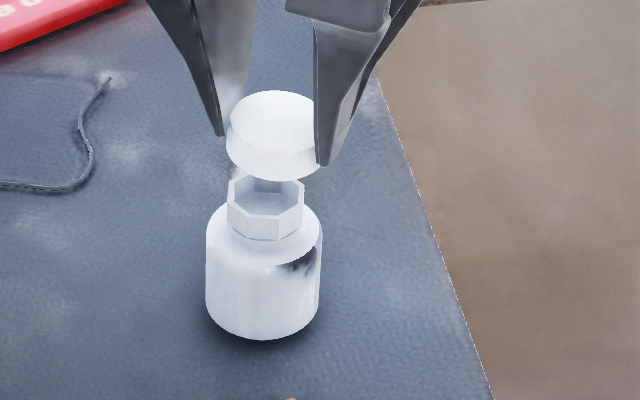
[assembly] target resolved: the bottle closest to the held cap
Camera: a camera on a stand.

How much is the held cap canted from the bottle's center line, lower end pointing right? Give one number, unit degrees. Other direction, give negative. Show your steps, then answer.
Lower end at (275, 152)
10 mm back along its center line: (279, 123)
If it were straight, that would be at (276, 123)
The difference has a component of 2.5 px right
At about 3.77 px/mm, that's 2.5 / 3.77 = 0.7 mm
Its top leans asin(0.7 / 10) = 4° that way, so its lower end points left
So: -4
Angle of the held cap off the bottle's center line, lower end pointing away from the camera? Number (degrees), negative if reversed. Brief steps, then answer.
If it were straight, the held cap would be seen about 50° from end-on
It's seen about 51° from end-on
Its top leans 51 - 50 = 1° farther from the camera, so its lower end points closer to the camera
So: -1
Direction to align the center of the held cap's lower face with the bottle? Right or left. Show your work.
Lower end at (275, 152), bottle at (265, 193)
Gap along the axis ≈ 10.7 mm
Pushed straight on, it lands at (275, 182)
Its miss has a component of 9.0 px right
Scale that way ≈ 3.69 px/mm
Offset = 9.0 / 3.69 = 2.4 mm
So: Left
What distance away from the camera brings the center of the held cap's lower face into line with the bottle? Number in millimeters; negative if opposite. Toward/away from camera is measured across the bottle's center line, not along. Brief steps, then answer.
Lower end at (275, 152), bottle at (265, 193)
Gap along the axis ≈ 10.7 mm
Pushed straight on, it lands at (275, 182)
Its miss has a component of 11.2 px farther from the camera
Scale that way ≈ 2.42 px/mm
Offset = 11.2 / 2.42 = 4.6 mm
So: -4.6
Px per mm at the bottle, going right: 3.7
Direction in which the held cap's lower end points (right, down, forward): [-0.10, 0.75, 0.65]
